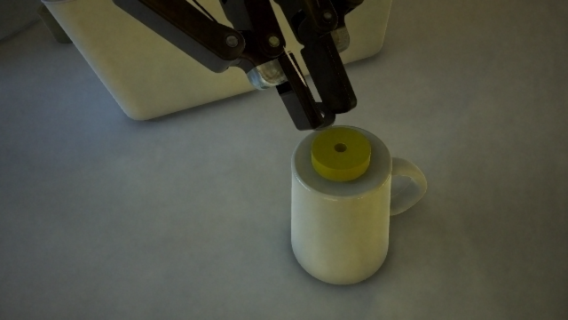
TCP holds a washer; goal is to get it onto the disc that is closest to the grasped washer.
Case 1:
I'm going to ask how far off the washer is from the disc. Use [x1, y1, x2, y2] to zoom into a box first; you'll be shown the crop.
[220, 30, 420, 230]
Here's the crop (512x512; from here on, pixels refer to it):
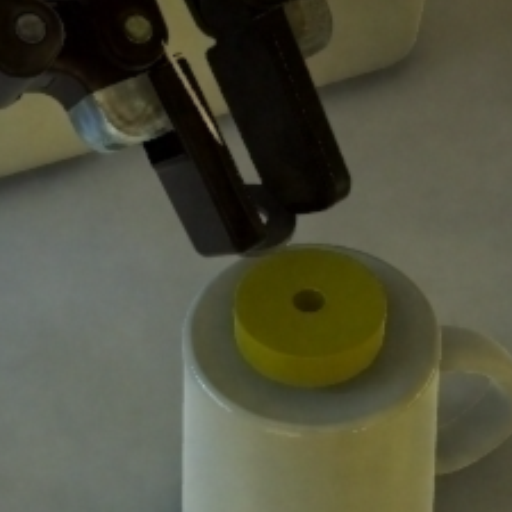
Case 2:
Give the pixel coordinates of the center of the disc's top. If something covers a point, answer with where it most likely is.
(309, 299)
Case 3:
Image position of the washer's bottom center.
(250, 222)
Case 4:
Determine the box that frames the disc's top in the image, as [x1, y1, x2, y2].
[232, 247, 386, 358]
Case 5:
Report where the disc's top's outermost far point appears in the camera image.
(306, 247)
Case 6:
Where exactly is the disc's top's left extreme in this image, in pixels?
(232, 301)
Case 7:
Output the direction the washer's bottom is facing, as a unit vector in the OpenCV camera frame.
[0.04, 0.58, 0.82]
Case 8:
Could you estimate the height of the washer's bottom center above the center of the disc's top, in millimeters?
30.2 mm
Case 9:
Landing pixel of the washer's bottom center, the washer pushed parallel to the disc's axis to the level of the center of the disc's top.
(255, 318)
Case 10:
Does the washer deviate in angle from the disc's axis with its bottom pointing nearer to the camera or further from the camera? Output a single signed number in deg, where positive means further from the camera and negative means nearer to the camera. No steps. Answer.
+6
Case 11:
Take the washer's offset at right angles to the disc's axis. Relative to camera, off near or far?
Near
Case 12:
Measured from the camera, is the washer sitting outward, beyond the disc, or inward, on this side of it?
Inward
